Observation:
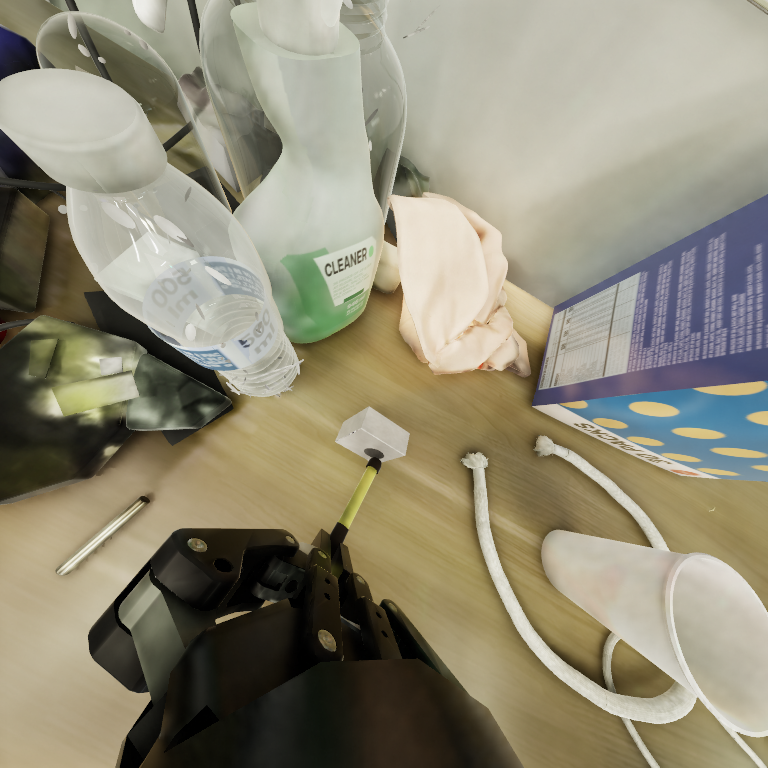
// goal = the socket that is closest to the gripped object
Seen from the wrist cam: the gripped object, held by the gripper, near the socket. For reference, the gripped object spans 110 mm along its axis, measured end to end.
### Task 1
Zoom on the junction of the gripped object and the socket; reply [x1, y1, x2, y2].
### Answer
[340, 430, 440, 530]
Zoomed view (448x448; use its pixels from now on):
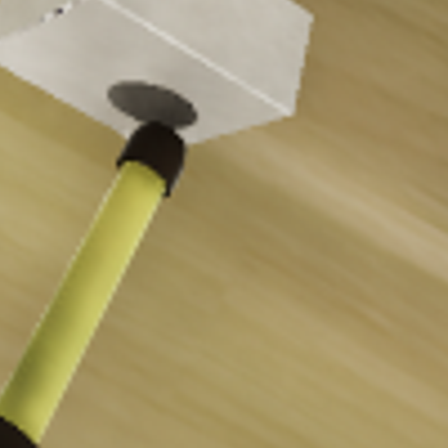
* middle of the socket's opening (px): [152, 105]
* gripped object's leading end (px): [164, 138]
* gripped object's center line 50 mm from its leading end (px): [7, 392]
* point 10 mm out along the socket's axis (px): [137, 155]
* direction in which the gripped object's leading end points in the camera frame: [0.48, -0.58, 0.66]
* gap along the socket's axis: 3 mm
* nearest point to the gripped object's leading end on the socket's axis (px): [147, 122]
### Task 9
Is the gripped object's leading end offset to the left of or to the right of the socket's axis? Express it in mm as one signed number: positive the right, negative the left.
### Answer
4
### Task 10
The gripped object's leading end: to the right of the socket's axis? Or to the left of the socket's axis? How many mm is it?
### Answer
right, 4 mm
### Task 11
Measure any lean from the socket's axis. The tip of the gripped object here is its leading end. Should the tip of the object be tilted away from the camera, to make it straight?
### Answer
No
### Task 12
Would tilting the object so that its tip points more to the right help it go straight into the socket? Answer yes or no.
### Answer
no
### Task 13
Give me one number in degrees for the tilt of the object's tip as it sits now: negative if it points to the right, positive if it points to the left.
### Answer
-15°
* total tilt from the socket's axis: 16°
